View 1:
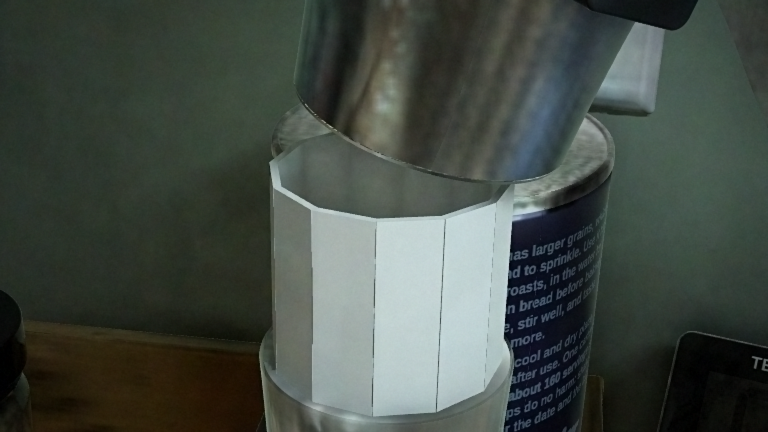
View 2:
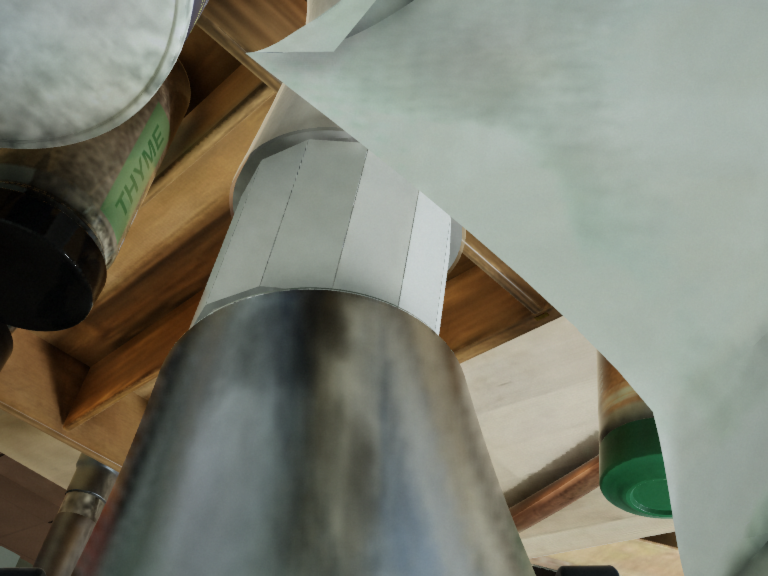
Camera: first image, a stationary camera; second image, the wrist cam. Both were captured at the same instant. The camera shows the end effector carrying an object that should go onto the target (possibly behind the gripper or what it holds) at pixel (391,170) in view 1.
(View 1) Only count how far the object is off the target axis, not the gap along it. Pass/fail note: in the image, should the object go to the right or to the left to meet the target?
To the left
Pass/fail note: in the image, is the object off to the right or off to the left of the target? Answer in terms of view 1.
Off to the right
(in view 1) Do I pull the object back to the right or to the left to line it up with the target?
left
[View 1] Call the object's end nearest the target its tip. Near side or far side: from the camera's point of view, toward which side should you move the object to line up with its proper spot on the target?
Near side
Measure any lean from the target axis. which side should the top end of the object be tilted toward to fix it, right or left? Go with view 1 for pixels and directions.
left
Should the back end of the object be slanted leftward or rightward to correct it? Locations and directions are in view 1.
It should be slanted leftward.
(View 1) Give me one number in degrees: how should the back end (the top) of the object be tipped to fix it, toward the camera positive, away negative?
-3°
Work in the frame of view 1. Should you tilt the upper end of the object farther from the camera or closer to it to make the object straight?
farther
